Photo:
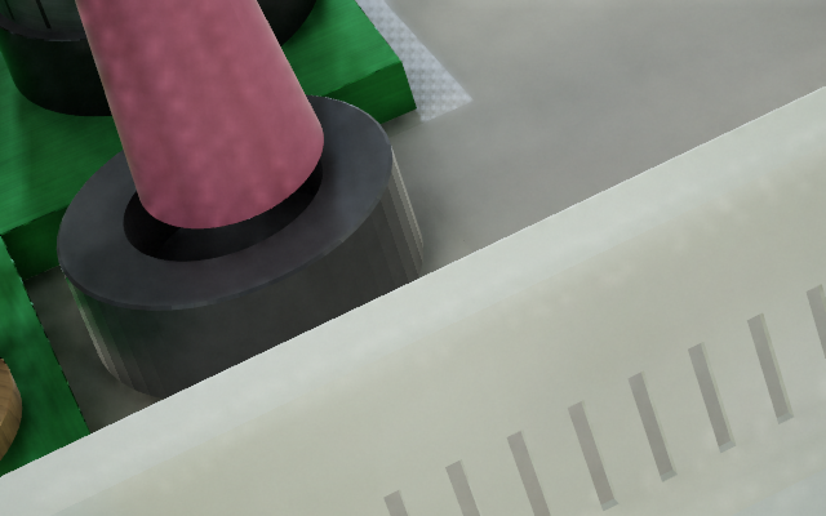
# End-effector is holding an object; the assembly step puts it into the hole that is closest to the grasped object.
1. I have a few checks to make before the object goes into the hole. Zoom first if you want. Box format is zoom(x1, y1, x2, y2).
zoom(0, 0, 480, 480)
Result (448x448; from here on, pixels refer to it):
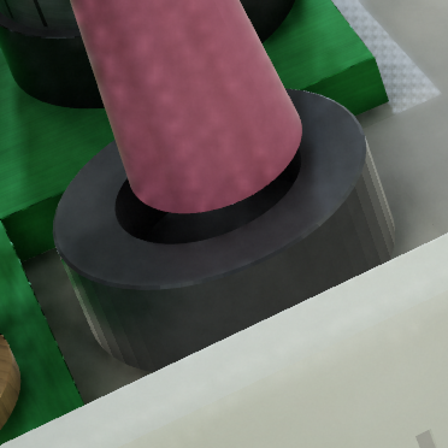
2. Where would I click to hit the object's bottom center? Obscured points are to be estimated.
(215, 151)
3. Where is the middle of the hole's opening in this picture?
(207, 182)
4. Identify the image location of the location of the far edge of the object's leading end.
(195, 102)
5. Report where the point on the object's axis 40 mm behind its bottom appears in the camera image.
(158, 17)
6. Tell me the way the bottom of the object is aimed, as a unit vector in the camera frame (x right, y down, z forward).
[0.27, 0.72, 0.64]
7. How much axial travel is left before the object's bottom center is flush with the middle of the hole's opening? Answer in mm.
6.1 mm
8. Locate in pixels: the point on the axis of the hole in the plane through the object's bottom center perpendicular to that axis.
(199, 161)
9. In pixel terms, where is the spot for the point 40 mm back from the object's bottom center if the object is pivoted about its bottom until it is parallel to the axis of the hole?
(160, 7)
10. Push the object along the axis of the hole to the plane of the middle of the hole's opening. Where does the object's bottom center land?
(222, 172)
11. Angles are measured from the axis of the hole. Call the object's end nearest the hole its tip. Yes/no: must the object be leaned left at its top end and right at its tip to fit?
no
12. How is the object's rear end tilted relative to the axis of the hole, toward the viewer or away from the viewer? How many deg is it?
toward, 5 degrees
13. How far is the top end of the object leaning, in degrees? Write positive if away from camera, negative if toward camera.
-5°
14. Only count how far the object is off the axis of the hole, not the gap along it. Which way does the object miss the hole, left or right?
right
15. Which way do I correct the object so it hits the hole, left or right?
left
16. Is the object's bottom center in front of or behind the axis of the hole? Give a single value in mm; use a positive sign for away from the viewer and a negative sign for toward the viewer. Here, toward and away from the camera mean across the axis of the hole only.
1.8
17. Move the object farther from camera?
No
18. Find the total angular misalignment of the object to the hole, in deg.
5 degrees
